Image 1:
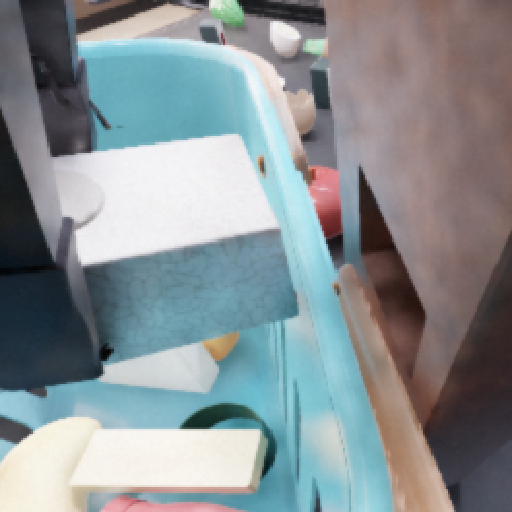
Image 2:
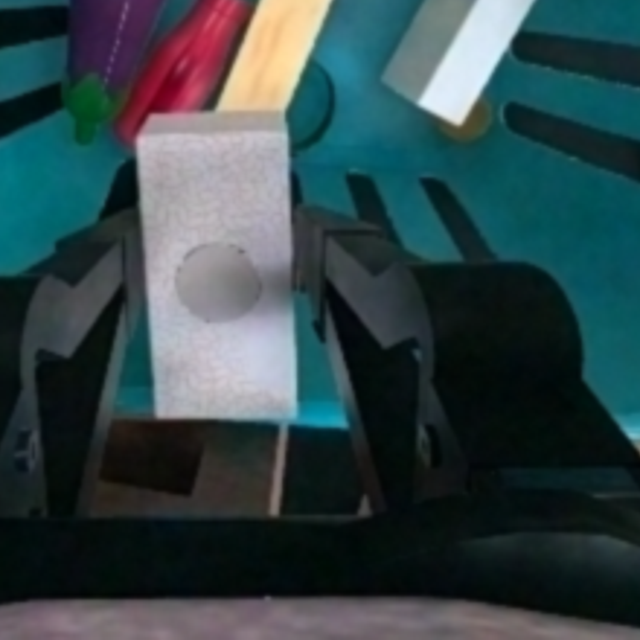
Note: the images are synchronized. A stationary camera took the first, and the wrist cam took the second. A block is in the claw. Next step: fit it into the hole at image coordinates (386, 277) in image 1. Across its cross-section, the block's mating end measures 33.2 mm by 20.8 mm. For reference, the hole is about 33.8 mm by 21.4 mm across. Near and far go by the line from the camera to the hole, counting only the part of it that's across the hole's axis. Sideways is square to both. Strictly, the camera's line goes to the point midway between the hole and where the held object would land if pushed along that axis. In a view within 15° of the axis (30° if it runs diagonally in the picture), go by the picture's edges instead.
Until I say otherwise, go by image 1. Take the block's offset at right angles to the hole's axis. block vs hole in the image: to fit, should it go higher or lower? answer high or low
low
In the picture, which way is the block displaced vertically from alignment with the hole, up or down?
Up
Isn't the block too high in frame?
Yes
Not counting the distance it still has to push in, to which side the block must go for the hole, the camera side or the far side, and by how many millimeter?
To the camera side, 18.7 mm.
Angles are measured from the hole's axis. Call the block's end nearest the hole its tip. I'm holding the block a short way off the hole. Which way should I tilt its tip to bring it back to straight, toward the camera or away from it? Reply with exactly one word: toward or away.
toward
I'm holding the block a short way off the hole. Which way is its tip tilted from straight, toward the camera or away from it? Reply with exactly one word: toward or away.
away
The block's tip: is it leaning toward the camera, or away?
away
